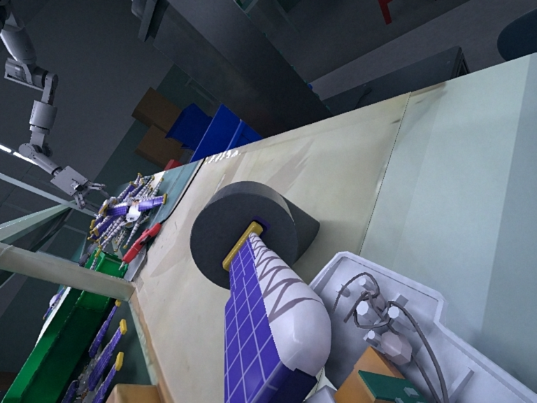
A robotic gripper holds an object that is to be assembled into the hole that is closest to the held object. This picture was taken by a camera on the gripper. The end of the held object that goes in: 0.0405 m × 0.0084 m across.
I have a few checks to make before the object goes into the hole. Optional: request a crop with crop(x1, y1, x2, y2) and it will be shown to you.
crop(50, 113, 340, 403)
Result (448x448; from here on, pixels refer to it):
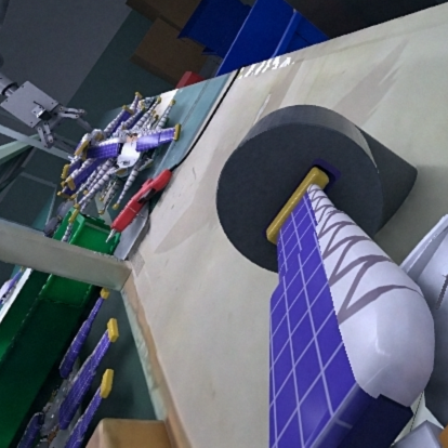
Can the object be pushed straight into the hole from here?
Not yet. Tilt the object's rear end 10° to the left and 6° away from the viewer, pivoting on its leading end. Roll it 3° anticlockwise, as seen from its rear end. Shift the object 2.4 mm to the right and 2.8 mm away from the viewer. Then push it straight in.
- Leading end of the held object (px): (296, 202)
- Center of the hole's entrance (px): (300, 204)
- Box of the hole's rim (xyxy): [264, 162, 337, 244]
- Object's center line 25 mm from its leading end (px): (302, 223)
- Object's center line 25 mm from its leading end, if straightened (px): (291, 227)
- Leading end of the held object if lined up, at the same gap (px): (300, 208)
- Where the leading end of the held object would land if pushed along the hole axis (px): (296, 198)
